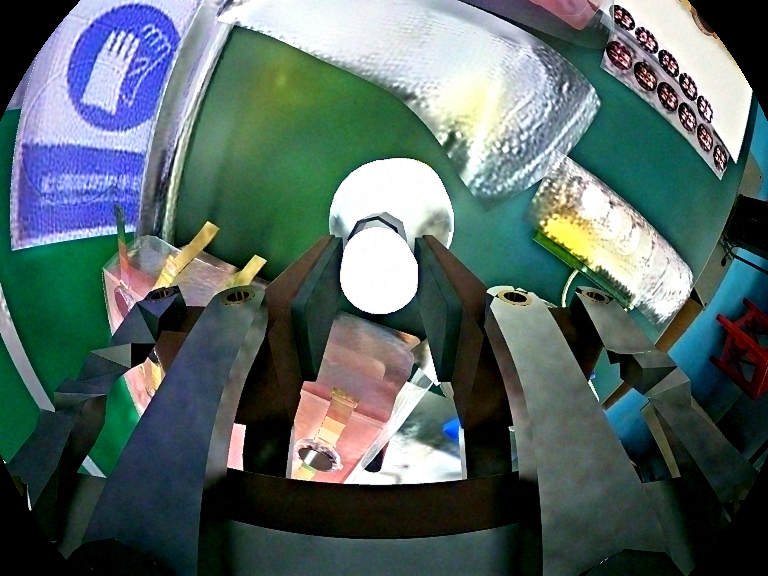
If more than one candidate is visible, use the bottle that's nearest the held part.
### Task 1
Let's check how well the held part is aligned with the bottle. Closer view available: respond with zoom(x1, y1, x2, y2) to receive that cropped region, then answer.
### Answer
zoom(300, 160, 460, 320)
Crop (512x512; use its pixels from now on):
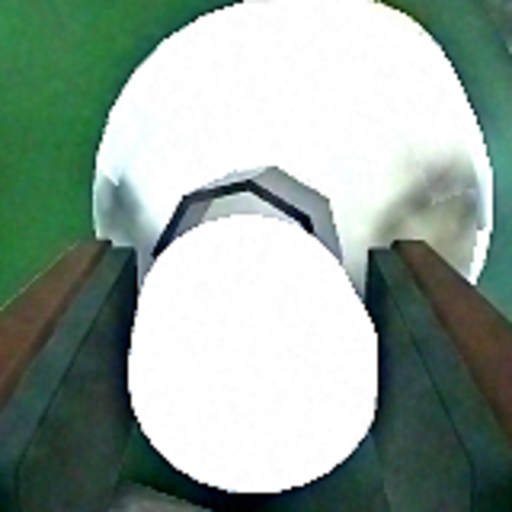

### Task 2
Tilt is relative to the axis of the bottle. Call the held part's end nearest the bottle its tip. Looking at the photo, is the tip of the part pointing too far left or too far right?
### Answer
It's pointing too far left.

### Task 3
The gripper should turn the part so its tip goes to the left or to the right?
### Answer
So the tip goes to the right.

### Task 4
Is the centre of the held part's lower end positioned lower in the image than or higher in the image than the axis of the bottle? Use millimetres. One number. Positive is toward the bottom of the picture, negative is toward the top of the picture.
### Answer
6.1
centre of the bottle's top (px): [236, 269]
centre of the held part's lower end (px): [247, 325]
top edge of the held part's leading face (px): [246, 215]
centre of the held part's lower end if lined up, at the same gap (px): [227, 277]
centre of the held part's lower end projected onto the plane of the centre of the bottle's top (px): [255, 315]
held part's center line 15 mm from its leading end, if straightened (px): [215, 363]
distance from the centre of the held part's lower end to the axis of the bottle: 6.5 mm
